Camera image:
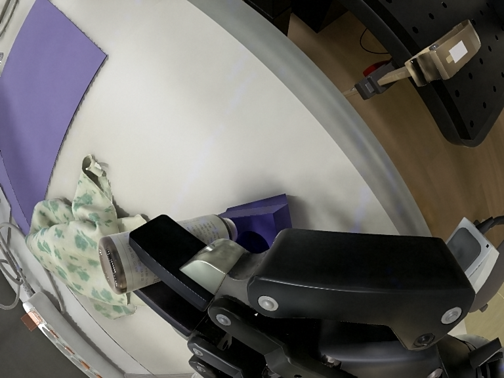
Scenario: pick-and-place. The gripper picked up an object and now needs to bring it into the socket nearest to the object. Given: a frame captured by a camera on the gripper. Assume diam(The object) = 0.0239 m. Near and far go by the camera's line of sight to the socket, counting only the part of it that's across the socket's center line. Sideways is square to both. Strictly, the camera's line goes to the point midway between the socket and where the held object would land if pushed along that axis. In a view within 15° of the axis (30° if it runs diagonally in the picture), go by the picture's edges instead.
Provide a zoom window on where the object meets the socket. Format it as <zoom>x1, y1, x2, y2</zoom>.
<zoom>80, 110, 330, 360</zoom>
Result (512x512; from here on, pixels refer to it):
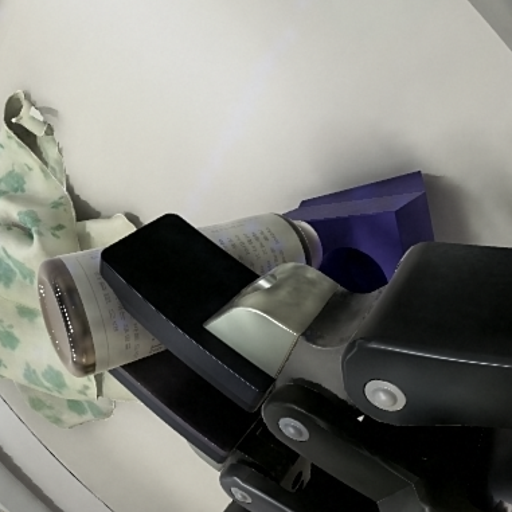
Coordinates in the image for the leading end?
(300,248)
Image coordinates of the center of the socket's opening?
(351,286)
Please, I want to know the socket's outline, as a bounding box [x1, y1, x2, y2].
[315, 247, 389, 322]
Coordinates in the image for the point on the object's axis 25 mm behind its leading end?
(230,270)
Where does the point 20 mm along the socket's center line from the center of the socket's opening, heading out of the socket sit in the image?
(316,314)
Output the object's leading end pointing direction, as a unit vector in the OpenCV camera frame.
[0.60, -0.08, 0.80]
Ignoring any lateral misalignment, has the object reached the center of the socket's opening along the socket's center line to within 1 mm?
no
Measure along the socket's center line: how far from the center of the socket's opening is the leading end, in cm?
1.10 cm
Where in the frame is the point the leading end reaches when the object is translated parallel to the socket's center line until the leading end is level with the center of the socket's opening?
(320,237)
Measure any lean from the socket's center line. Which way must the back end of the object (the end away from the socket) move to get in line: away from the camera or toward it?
Toward it
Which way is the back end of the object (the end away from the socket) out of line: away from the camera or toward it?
Away from the camera
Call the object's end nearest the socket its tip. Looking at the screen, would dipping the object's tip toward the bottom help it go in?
No
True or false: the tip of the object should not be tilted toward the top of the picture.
False
